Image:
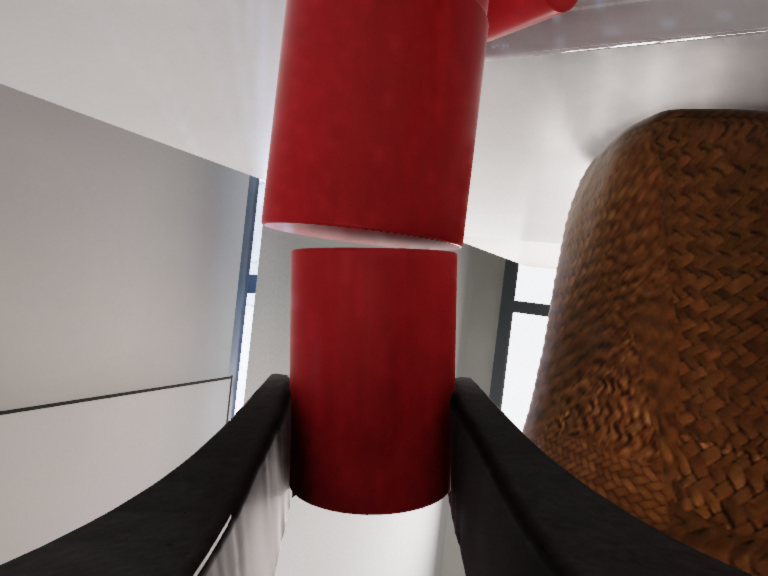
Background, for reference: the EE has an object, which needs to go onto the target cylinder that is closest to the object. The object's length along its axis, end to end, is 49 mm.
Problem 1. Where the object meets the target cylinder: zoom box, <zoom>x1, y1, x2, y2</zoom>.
<zoom>170, 126, 620, 576</zoom>
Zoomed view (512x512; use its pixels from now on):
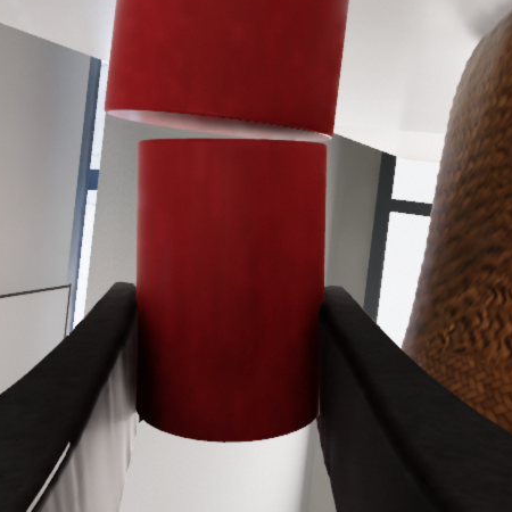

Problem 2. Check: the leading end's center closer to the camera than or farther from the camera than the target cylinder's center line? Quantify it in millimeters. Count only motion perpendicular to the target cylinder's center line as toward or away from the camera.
Can't tell exactly from this view: probably between 17.0 mm closer and 4.0 mm closer. I'd look again from closer, or from another side.

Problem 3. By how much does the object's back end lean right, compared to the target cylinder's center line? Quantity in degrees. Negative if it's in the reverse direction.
6

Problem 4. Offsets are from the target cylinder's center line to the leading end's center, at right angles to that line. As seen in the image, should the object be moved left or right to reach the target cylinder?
Left
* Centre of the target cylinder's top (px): [219, 127]
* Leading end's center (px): [232, 142]
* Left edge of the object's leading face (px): [138, 141]
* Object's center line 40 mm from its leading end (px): [229, 355]
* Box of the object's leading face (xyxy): [137, 138, 326, 146]
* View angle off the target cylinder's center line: 86°
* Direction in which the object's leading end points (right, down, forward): [0.02, -1.00, -0.03]
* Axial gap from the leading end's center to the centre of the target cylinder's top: 3.1 mm
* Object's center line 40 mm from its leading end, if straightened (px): [207, 354]
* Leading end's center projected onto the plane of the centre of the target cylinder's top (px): [234, 126]
